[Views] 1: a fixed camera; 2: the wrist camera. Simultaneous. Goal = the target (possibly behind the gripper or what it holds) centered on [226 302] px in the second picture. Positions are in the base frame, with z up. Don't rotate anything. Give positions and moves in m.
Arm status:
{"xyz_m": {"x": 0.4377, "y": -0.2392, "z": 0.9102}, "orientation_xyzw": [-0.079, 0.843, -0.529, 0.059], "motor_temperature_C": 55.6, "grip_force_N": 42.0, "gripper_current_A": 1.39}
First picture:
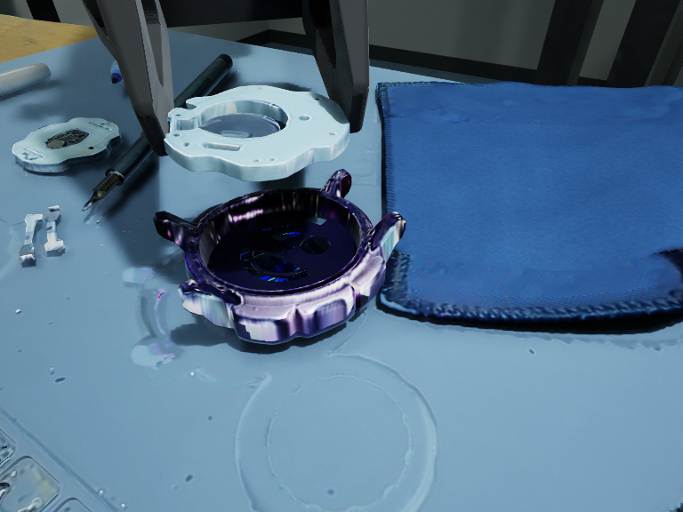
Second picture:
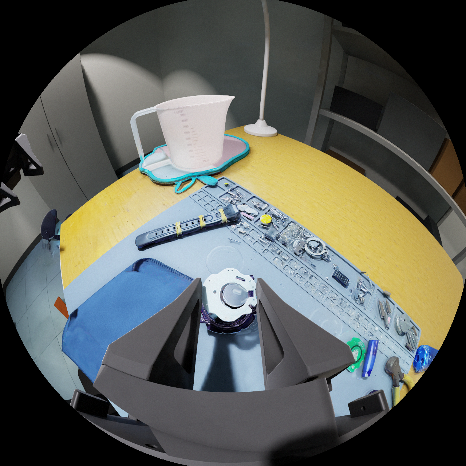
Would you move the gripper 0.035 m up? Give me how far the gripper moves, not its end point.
{"x": 0.0000, "y": 0.0000, "z": 0.0350}
